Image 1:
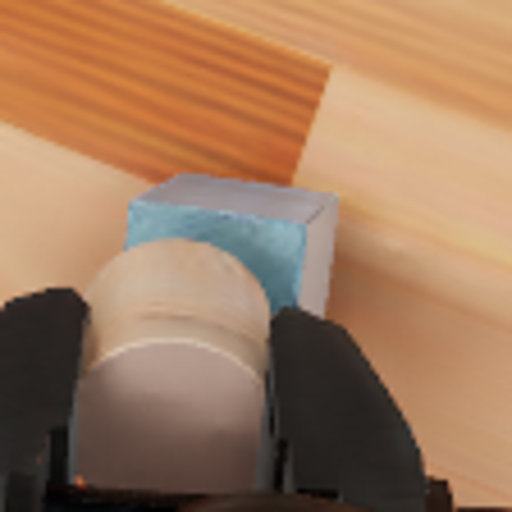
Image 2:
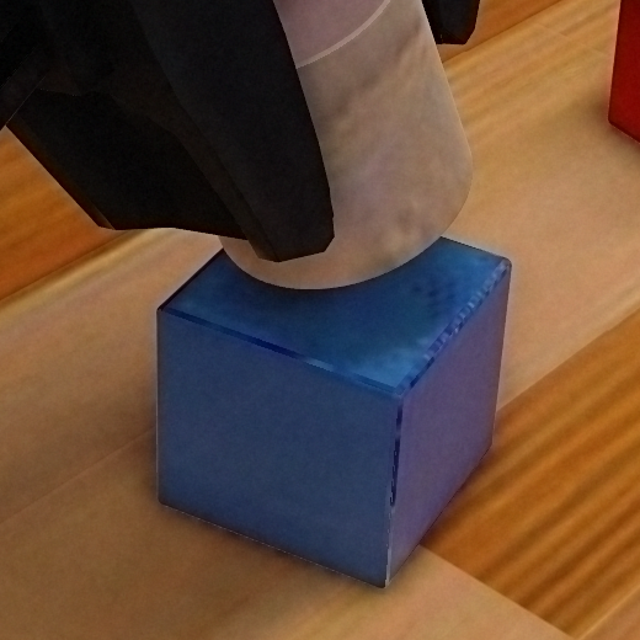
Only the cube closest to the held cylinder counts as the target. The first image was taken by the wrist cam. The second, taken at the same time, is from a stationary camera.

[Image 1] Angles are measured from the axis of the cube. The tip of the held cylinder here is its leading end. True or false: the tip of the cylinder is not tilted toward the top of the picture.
False
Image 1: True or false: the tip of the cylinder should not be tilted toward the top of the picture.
True
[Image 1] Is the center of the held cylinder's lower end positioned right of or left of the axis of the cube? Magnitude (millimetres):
left, 2.0 mm
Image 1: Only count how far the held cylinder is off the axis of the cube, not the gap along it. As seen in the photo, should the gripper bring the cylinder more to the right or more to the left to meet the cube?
It should bring it more to the right.
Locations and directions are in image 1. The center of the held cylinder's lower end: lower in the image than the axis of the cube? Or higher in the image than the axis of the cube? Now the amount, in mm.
lower, 0.5 mm
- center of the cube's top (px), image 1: (206, 304)
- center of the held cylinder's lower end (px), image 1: (175, 323)
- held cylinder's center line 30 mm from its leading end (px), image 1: (169, 433)
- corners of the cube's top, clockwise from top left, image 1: (126, 196), (307, 224), (285, 411), (111, 377)
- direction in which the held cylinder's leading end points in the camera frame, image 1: [0.08, -0.39, 0.92]
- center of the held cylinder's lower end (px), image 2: (346, 195)
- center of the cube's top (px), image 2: (340, 281)
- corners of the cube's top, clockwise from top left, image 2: (150, 307), (286, 181), (517, 257), (400, 395)
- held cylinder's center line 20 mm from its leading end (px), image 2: (294, 60)
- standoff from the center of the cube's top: 10.3 mm
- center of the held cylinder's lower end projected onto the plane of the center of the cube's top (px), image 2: (343, 271)
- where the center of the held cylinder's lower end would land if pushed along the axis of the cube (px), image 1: (194, 306)
